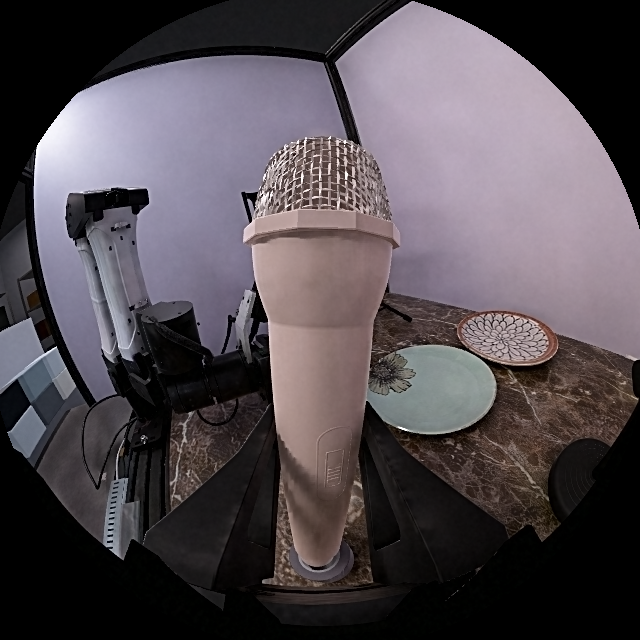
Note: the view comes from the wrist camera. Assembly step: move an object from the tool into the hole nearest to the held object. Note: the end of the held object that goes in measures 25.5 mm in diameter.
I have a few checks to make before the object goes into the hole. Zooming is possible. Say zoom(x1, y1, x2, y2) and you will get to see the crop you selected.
zoom(230, 480, 360, 610)
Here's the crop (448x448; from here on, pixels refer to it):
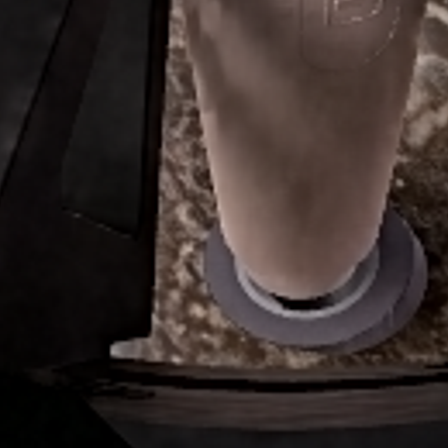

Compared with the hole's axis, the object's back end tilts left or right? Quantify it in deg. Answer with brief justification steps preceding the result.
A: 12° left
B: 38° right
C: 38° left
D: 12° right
Leading end at (299, 253)
50 mm back along its center line: (301, 159)
If it were straight, that would be at (236, 208)
The difference has a component of 60.2 px right
At about 5.69 px/mm, that's 60.2 / 5.69 = 10.6 mm
Its back end leans asin(10.6 / 50) = 12° that way, so its leading end points left
So: D

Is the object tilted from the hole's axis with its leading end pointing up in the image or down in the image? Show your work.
Leading end at (299, 253)
50 mm back along its center line: (301, 159)
If it were straight, that would be at (236, 208)
The difference has a component of 50.5 px up in the image
At about 4.87 px/mm, that's 50.5 / 4.87 = 10.4 mm
Its back end leans asin(10.4 / 50) = 12° that way, so its leading end points down in the image
So: Down
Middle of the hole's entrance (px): (305, 257)
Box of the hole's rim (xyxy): [243, 204, 370, 311]
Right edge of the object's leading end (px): (358, 255)
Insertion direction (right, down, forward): [0.20, 0.91, 0.36]
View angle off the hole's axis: 15°
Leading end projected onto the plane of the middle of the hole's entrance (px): (305, 258)
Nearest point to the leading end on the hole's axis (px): (299, 253)
